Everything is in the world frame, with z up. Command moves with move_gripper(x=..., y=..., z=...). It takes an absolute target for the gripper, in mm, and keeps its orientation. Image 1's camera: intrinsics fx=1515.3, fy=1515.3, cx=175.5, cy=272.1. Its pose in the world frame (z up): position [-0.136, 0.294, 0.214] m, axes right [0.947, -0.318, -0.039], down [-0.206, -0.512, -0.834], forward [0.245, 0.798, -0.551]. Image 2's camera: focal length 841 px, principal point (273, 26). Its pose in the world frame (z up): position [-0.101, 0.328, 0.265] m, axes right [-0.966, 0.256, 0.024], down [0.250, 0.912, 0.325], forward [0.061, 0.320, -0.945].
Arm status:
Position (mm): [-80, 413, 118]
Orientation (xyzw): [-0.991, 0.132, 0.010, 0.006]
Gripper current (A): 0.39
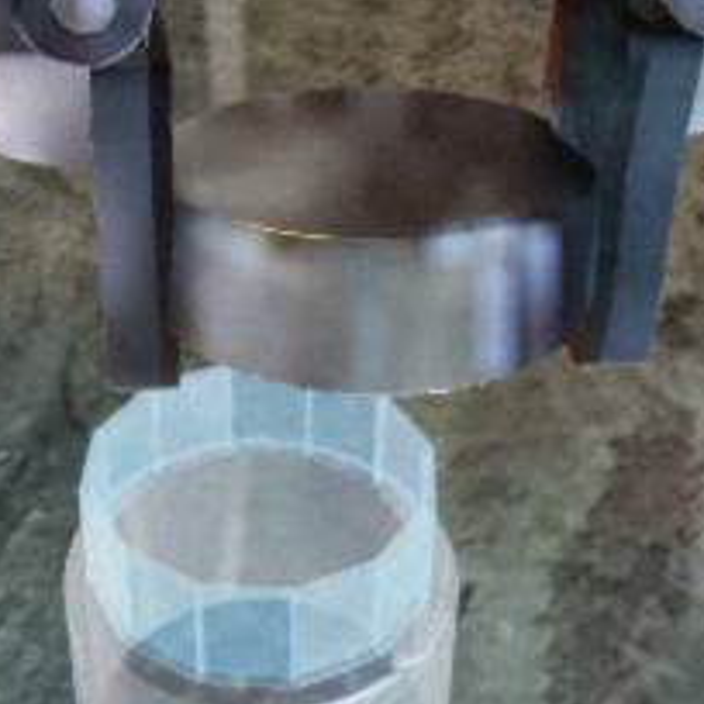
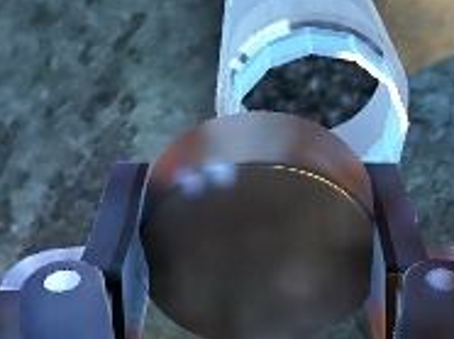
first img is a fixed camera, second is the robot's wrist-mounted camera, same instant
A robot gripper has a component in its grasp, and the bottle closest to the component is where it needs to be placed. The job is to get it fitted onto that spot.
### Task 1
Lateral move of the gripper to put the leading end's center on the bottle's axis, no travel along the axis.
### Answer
move_gripper(x=-93, y=409, z=118)

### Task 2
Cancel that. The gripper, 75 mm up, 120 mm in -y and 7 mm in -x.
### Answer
move_gripper(x=-87, y=293, z=193)
